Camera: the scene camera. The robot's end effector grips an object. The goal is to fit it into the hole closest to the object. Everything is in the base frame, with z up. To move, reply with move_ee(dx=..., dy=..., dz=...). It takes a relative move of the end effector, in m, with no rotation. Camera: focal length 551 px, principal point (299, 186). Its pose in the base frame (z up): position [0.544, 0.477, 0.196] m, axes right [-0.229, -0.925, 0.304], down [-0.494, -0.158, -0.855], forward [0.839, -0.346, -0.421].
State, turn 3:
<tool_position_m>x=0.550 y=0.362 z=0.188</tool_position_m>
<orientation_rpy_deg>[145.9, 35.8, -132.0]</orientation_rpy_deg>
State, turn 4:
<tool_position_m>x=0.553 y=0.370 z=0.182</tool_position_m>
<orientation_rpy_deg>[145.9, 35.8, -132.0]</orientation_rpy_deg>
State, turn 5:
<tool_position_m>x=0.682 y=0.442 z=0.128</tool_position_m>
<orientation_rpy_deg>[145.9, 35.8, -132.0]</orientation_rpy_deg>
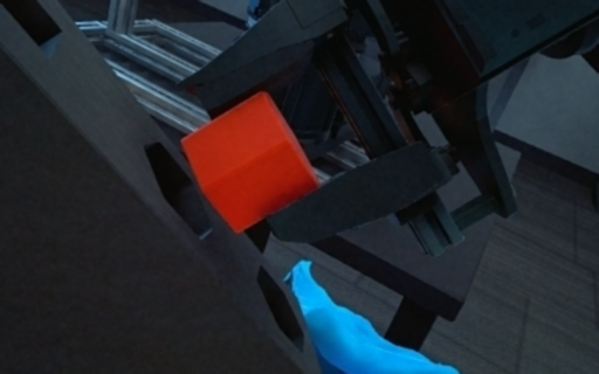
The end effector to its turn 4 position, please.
move_ee(dx=-0.129, dy=-0.072, dz=0.054)
